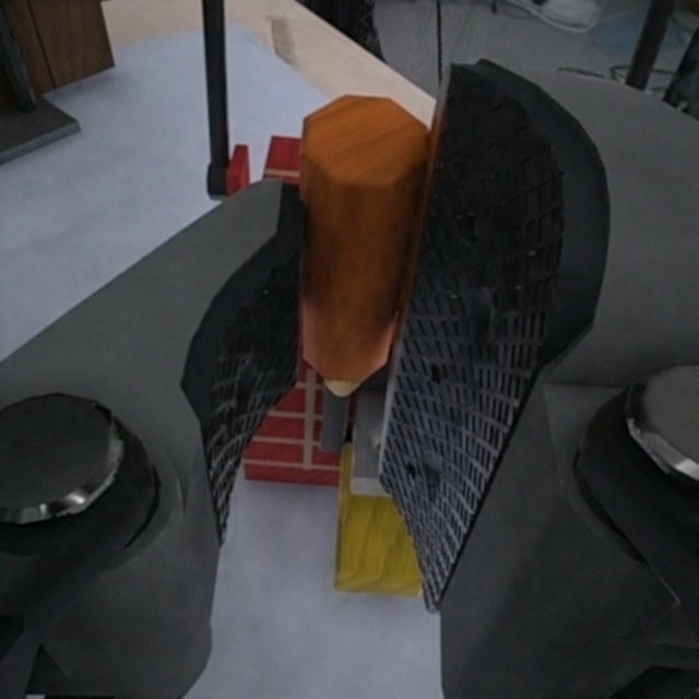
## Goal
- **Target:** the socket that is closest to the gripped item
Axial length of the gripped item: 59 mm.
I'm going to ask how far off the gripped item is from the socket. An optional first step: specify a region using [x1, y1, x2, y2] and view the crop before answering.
[220, 240, 510, 530]
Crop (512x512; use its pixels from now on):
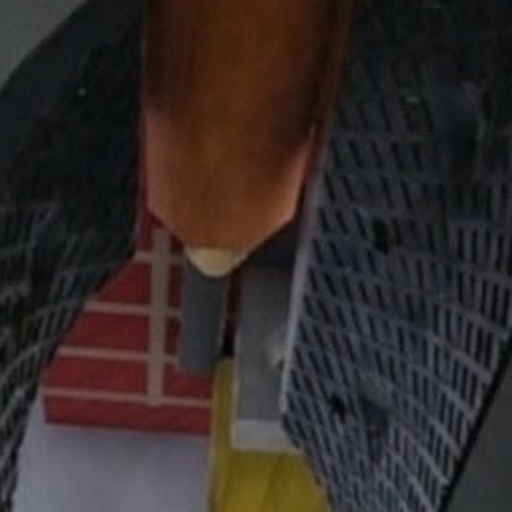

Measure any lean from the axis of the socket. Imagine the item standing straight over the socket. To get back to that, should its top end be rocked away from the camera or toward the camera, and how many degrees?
Away from the camera, 10 degrees.

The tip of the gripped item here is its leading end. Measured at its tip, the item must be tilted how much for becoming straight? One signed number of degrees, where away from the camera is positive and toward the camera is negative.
-10°
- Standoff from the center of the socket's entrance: 14.6 mm
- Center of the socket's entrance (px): [308, 354]
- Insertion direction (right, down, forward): [-0.07, 0.63, 0.77]
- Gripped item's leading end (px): [214, 261]
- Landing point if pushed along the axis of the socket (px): [206, 336]
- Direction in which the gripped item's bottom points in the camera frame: [-0.05, 0.49, 0.87]
